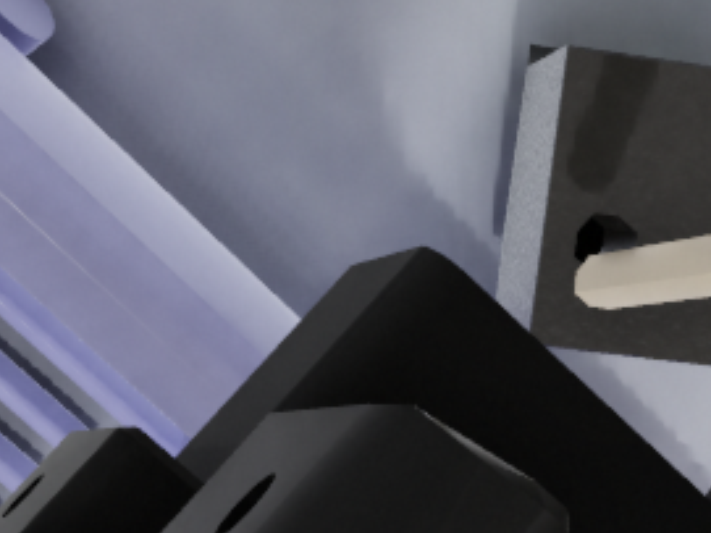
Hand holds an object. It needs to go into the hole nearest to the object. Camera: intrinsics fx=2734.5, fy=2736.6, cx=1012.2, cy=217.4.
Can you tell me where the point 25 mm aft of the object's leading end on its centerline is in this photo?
(676, 271)
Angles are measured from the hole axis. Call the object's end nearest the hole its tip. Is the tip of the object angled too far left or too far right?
Too far left
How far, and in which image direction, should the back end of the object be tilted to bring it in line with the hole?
13° to the left
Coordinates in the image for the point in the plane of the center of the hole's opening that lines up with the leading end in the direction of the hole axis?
(579, 277)
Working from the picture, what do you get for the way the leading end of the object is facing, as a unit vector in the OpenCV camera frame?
[-0.47, 0.07, 0.88]
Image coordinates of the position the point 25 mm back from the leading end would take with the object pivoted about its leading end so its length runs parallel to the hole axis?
(621, 290)
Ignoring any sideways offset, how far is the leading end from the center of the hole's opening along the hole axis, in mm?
Hard to tell when looking along the axis: about 4 to 38 mm. A side view would help.
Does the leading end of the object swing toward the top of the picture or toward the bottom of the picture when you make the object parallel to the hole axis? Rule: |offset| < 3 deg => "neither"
Up
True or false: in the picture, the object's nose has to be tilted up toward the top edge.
True
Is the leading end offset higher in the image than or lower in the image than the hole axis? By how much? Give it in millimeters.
Lower, 3.9 mm
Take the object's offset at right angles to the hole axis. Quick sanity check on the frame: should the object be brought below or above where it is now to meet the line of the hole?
Above
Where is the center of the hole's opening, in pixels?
(605, 244)
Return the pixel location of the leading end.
(596, 282)
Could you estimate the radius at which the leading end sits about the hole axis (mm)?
5.0 mm
